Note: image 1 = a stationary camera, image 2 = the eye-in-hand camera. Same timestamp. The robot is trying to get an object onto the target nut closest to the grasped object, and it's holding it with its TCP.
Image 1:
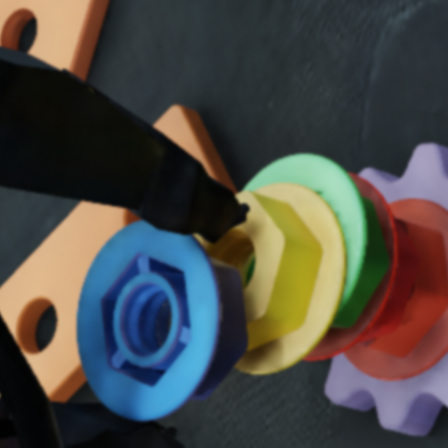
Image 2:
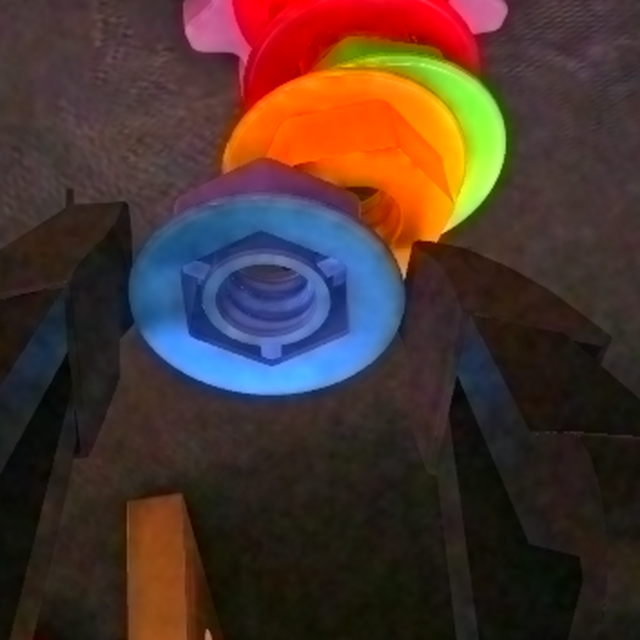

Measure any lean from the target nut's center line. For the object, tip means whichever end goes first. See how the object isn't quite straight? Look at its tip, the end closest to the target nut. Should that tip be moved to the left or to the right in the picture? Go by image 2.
Left
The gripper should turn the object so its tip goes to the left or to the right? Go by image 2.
So the tip goes to the left.
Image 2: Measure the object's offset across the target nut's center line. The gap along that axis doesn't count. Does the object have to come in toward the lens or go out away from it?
out
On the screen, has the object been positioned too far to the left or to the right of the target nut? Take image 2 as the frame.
It has been positioned too far to the left.
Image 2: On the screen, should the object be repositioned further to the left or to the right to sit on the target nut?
It should be repositioned further to the right.
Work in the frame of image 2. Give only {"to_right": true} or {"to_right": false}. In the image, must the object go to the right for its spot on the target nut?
{"to_right": true}
